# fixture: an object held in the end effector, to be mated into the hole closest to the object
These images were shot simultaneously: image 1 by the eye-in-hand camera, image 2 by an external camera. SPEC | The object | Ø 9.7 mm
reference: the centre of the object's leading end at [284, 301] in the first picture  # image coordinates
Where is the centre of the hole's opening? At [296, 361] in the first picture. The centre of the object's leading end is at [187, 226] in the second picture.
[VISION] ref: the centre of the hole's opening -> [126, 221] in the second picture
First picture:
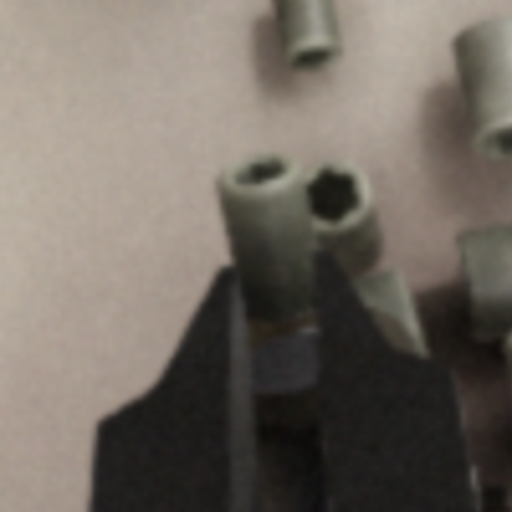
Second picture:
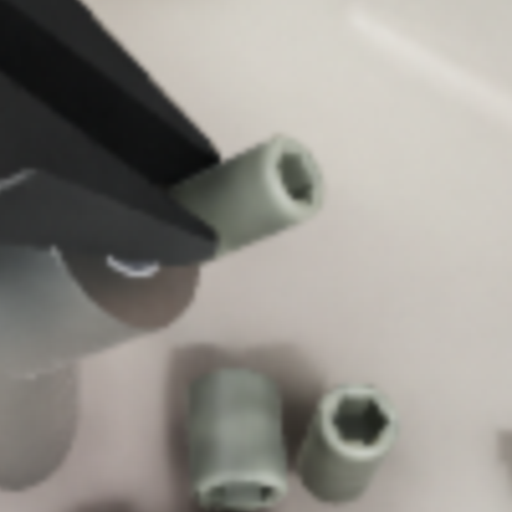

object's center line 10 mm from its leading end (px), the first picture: [268, 223]
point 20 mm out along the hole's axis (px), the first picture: [260, 197]
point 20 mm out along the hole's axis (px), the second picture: [261, 159]
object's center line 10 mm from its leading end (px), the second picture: [252, 196]
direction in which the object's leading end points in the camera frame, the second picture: [-0.64, 0.29, 0.71]
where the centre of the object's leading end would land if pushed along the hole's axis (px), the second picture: [158, 239]
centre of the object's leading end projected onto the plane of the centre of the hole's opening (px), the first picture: [292, 337]
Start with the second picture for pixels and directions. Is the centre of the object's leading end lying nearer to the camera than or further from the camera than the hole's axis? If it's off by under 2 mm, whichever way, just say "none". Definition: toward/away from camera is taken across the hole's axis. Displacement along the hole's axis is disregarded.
further
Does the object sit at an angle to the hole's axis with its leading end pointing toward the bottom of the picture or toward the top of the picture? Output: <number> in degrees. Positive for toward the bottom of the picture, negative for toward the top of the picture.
1
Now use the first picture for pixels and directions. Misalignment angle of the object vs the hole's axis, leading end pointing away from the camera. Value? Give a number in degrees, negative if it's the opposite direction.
2
